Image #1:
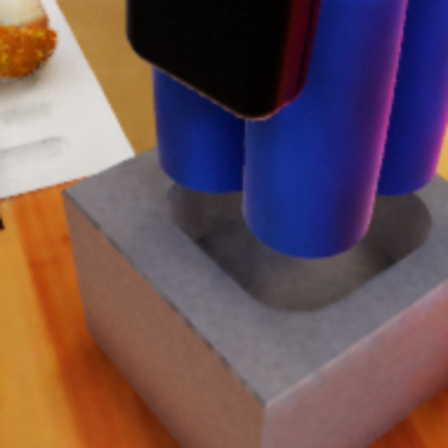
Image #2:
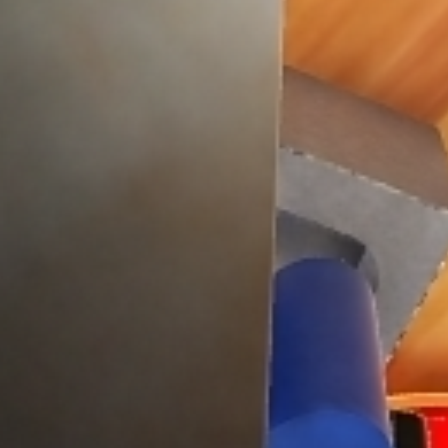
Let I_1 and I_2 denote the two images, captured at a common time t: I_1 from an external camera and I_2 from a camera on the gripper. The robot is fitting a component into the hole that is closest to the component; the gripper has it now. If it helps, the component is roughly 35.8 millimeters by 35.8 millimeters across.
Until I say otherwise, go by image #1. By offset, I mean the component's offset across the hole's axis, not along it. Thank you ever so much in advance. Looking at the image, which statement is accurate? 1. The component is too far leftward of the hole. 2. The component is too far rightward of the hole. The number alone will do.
1
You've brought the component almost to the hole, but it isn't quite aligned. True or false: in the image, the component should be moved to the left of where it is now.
False
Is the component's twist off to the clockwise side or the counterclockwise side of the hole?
counterclockwise
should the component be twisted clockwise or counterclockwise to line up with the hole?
clockwise
